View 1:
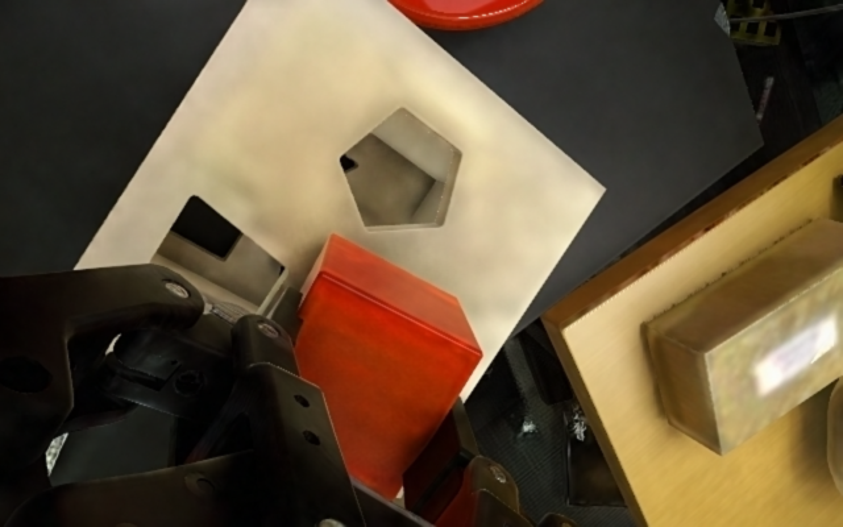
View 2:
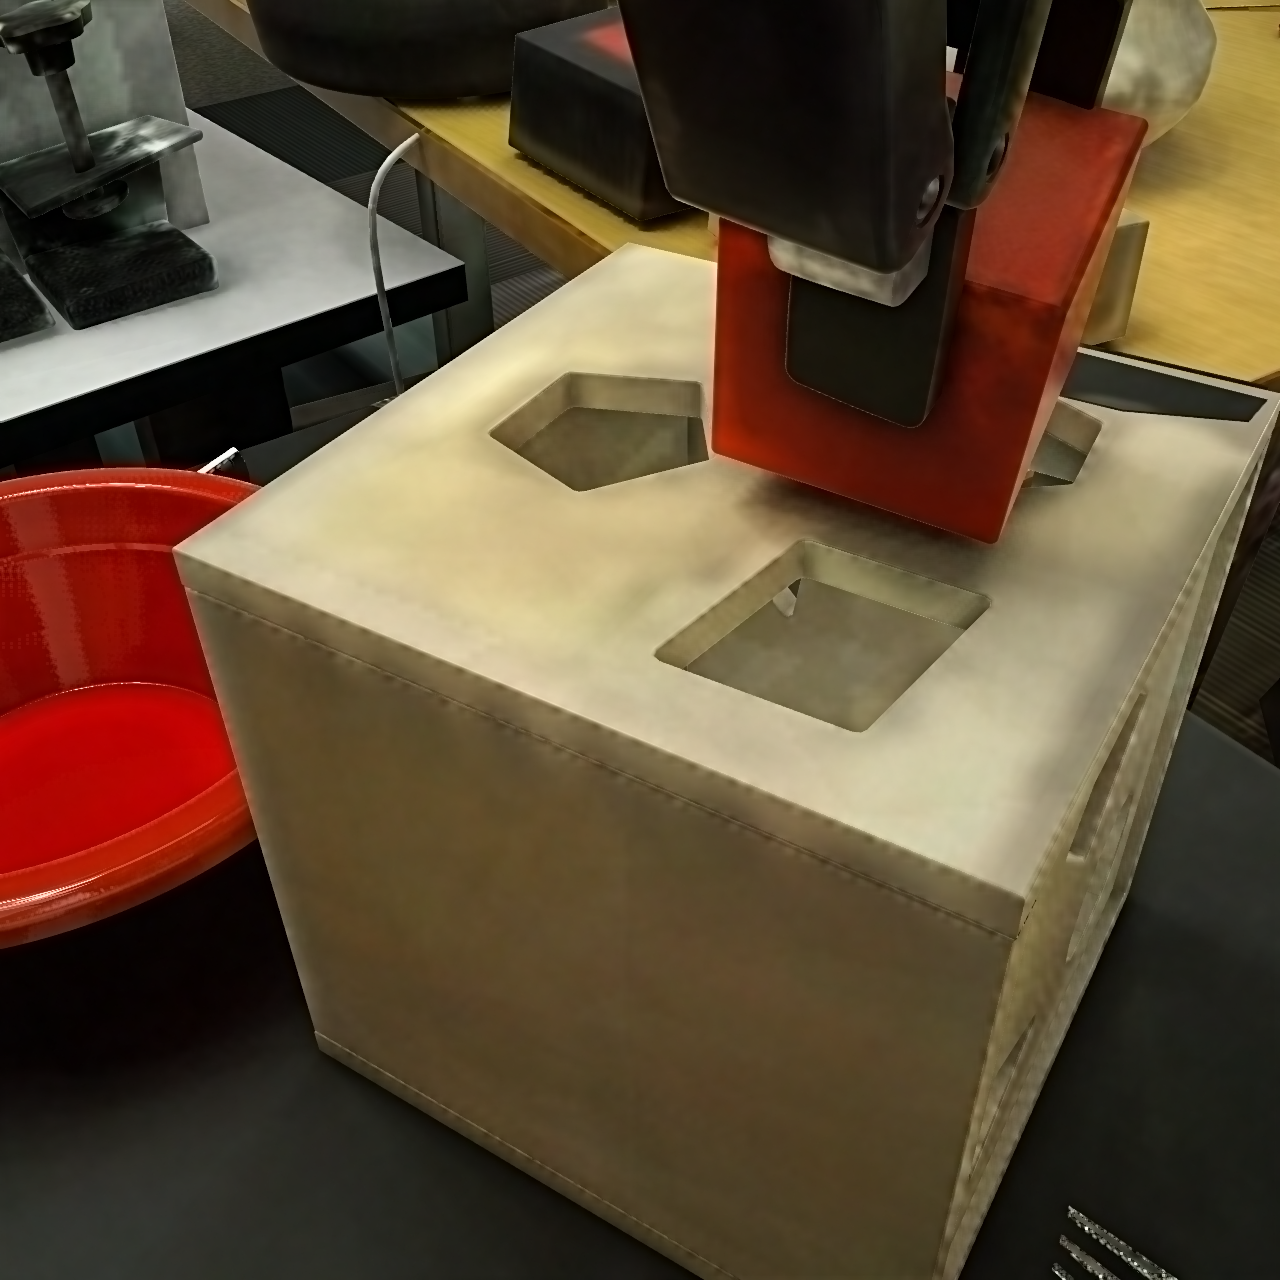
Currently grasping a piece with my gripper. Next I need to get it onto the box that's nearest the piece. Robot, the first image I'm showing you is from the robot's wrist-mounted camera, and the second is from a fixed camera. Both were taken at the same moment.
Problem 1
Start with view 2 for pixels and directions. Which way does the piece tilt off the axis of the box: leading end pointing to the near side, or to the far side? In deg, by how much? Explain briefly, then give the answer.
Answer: If it were straight, the piece would be seen about 61° from end-on
It's seen about 46° from end-on
Its tail end leans 61 - 46 = 15° to the near side, so its leading end points to the far side
So: Far side, 15°

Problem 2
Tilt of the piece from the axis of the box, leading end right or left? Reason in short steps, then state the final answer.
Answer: Leading end at [896, 405]
10 mm back along its center line: [904, 360]
If it were straight, that would be at [902, 350]
The difference has a component of 2.3 px right
At about 6.35 px/mm, that's 2.3 / 6.35 = 0.4 mm
Its tail end leans asin(0.4 / 10) = 2° that way, so its leading end points left
So: Left

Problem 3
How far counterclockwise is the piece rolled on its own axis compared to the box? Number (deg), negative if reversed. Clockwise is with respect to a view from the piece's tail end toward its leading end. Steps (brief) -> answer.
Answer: Across its leading end, its midline runs from [762, 364] to [1037, 449]
Matched to the box, that would run from [769, 355] to [1031, 459]
So it's rolled about 6° counterclockwise
So: 6
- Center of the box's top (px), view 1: [357, 255]
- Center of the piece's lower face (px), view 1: [361, 328]
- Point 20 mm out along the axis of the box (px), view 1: [373, 271]
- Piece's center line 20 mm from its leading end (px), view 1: [360, 352]
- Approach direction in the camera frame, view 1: [-0.34, -0.25, 0.91]
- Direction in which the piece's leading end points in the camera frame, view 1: [-0.08, -0.25, 0.97]
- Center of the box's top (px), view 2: [764, 464]
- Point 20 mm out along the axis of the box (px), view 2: [768, 358]
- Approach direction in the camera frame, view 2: [0.02, 0.77, 0.63]
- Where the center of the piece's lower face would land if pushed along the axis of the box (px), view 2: [889, 464]
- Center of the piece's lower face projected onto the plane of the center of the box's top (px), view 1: [353, 316]
